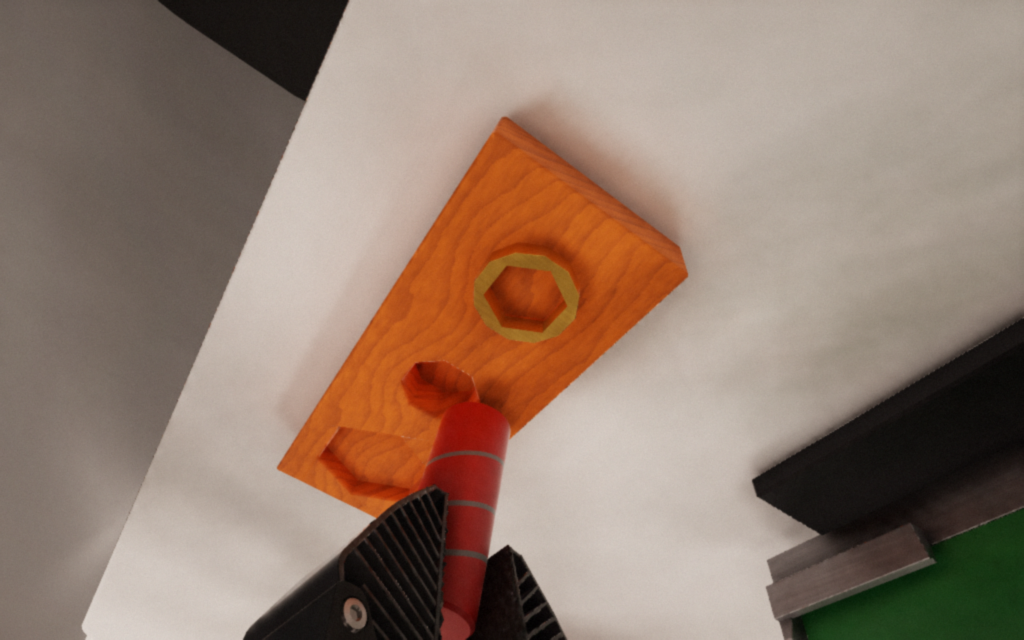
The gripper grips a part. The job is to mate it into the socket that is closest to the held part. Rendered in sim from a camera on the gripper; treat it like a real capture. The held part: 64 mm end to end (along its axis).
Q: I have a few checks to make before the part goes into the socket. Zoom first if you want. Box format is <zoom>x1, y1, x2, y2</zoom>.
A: <zoom>300, 310, 560, 570</zoom>
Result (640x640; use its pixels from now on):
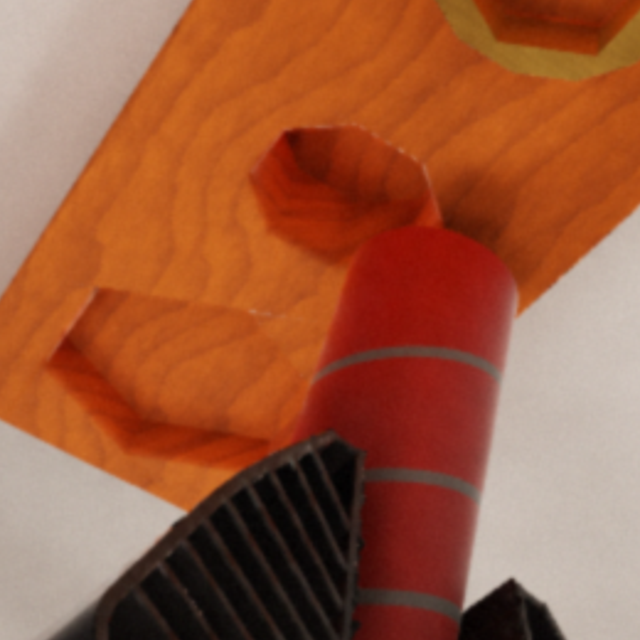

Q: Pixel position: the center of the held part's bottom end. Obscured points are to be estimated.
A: (433,283)

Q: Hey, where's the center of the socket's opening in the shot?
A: (343,200)

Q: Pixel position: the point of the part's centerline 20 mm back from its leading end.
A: (403,401)

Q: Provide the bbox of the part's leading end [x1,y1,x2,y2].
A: [349, 221, 518, 341]

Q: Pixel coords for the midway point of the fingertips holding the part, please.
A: (357,584)

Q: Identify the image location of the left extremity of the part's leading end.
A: (351,258)

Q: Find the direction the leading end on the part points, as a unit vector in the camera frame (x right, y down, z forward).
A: [0.13, -0.58, 0.81]

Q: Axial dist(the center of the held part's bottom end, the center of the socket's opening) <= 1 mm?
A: No

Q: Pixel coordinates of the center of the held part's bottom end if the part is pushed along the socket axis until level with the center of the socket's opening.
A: (444,241)

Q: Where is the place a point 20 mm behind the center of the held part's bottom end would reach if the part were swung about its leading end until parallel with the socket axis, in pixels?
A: (403,400)

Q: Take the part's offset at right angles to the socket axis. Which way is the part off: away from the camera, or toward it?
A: away

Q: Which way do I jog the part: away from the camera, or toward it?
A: toward

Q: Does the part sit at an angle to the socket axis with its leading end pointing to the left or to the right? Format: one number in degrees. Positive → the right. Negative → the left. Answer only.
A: -0.2
